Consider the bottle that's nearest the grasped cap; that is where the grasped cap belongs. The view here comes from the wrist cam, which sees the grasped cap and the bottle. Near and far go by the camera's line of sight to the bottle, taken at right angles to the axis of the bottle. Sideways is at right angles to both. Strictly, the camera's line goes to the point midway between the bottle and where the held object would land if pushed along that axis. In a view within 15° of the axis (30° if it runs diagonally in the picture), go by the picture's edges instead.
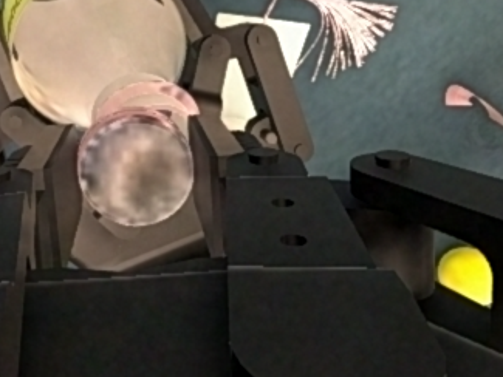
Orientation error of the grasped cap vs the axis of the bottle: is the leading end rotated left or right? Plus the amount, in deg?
right, 6.3°
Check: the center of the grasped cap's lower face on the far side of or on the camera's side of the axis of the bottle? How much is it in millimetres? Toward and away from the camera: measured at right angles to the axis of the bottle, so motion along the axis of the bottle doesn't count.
camera's side, 3 mm
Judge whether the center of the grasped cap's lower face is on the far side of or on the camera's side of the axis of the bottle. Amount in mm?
camera's side, 3 mm
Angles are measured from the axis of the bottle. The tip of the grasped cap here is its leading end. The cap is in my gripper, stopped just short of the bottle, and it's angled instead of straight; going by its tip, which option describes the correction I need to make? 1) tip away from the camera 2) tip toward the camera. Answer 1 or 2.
2
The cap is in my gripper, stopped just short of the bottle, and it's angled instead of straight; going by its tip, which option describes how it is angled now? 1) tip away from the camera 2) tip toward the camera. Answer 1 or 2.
1
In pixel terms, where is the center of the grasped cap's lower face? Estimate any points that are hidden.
(134, 160)
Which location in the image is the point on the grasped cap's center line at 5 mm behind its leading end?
(134, 167)
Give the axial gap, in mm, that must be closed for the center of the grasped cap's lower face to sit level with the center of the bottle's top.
6 mm
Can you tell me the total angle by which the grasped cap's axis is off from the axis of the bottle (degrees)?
20.5°
